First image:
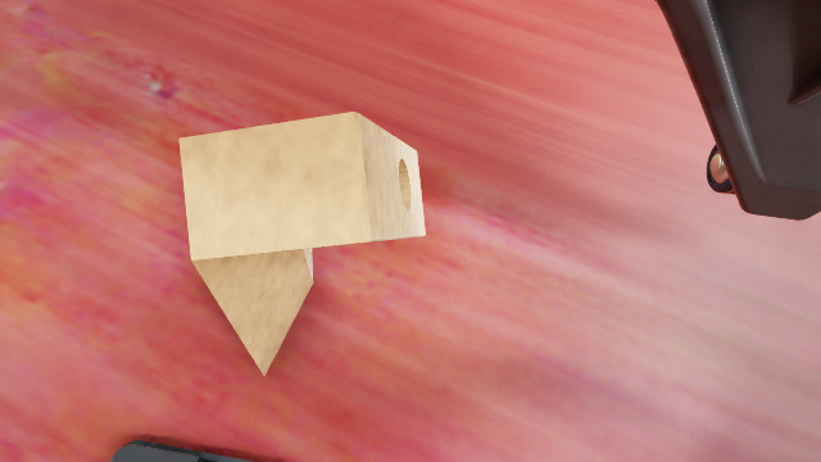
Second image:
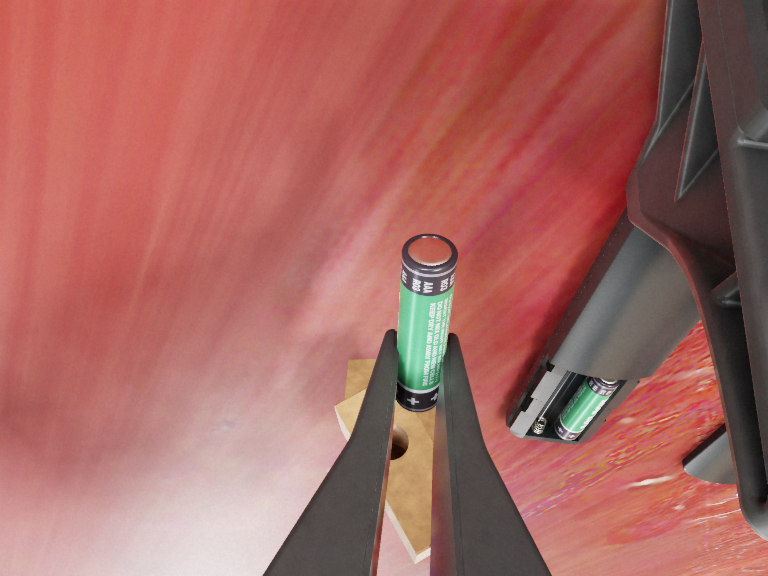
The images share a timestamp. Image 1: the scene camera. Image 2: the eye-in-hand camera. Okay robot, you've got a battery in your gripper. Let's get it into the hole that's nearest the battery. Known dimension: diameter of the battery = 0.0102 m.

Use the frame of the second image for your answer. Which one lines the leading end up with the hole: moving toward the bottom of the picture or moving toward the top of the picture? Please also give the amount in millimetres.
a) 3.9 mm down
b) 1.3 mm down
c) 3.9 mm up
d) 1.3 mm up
c

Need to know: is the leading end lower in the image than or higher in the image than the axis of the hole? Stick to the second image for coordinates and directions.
lower

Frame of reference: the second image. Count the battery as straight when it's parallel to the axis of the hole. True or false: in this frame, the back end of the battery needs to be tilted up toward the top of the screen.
False

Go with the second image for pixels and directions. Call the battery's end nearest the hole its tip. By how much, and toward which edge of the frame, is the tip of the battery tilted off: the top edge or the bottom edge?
20° toward the bottom edge

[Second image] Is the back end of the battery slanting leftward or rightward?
It slants rightward.

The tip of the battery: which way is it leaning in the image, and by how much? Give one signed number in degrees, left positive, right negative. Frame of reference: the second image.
2°
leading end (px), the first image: x=714, y=163
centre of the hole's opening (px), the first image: x=405, y=184
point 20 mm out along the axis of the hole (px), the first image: x=500, y=172
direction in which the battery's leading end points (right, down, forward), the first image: [-0.99, -0.10, -0.08]
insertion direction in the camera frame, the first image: [-0.97, 0.11, 0.20]
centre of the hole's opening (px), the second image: x=390, y=441
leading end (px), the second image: x=416, y=398
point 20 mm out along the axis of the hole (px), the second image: x=389, y=424
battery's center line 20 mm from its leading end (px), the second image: x=422, y=339
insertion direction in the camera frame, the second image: [0.02, 0.43, 0.90]
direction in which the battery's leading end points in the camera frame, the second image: [-0.02, 0.71, 0.70]
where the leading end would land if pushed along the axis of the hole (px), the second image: x=412, y=454
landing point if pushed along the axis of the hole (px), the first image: x=400, y=201

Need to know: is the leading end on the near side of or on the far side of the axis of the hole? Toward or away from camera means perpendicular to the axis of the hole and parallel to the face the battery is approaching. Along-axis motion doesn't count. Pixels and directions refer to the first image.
near side

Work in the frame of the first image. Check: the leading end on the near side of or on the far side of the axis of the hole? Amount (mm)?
6.9 mm to the near side
